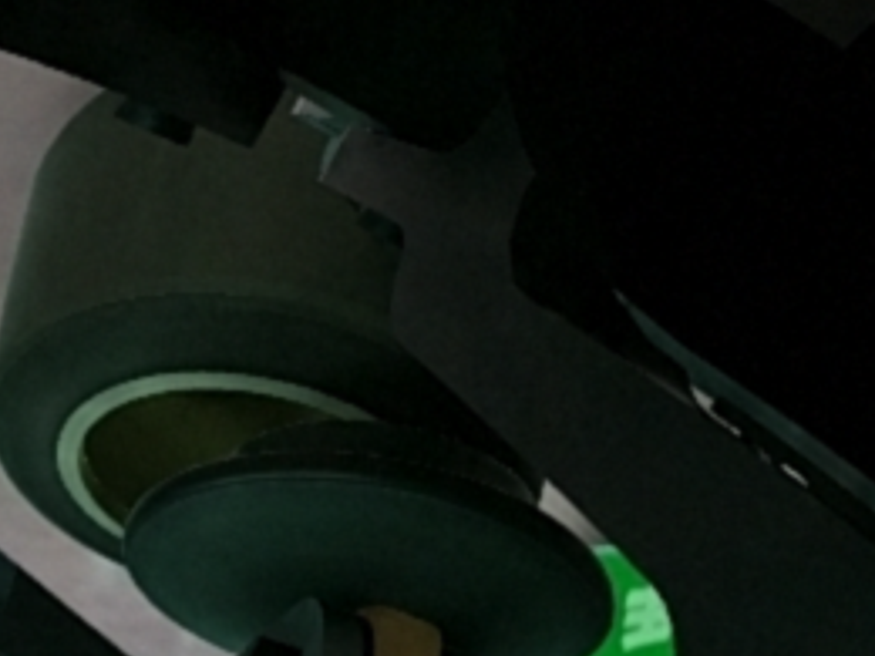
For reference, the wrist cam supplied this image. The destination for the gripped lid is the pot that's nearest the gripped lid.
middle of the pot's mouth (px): (250,500)
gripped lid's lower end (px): (378,514)
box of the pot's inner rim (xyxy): [77, 389, 427, 582]
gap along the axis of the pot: 10.1 mm
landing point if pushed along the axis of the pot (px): (387,451)
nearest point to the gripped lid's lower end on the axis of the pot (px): (238,558)
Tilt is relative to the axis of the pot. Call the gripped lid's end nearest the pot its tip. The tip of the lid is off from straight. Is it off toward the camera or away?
toward
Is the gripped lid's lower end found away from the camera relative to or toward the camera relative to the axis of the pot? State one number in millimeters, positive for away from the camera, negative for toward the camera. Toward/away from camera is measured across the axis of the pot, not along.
-19.1
